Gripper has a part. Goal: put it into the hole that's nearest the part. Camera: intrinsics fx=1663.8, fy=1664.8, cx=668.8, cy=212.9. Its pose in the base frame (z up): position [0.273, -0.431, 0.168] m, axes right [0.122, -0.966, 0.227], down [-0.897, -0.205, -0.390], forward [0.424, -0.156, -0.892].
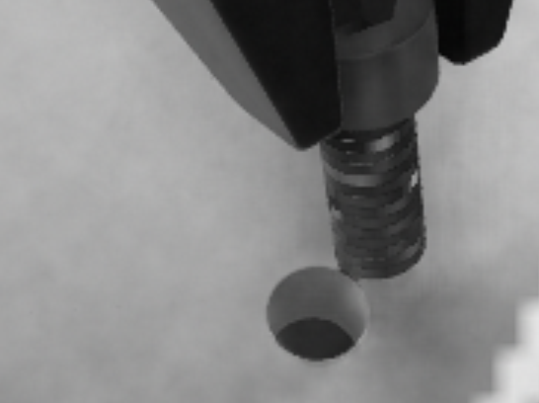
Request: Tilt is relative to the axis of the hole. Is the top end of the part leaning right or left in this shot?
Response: Left.
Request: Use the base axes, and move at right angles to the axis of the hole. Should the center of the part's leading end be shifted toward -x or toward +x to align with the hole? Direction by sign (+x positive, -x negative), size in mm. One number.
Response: -5.0
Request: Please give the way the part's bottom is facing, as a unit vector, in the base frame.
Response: [-0.33, -0.21, -0.92]
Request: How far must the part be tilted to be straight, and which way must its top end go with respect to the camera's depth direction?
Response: 21 degrees, top end toward the camera
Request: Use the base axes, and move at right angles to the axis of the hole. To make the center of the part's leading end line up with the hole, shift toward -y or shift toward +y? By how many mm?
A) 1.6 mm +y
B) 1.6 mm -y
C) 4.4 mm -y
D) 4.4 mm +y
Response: D
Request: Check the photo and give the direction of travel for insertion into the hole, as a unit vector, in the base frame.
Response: [0.00, 0.00, -1.00]
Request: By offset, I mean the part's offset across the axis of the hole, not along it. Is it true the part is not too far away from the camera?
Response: No
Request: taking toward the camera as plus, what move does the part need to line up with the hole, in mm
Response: +4.7 mm
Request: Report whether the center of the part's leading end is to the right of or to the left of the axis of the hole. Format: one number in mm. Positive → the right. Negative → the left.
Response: 4.7
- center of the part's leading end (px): [381, 248]
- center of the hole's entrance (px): [318, 313]
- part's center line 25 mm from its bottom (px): [356, 35]
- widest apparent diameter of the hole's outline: 99 px
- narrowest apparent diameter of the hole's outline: 91 px
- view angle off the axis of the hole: 20°
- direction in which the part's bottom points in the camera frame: [-0.04, 0.70, 0.71]
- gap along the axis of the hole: 6.3 mm
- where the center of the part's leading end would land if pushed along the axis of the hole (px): [376, 273]
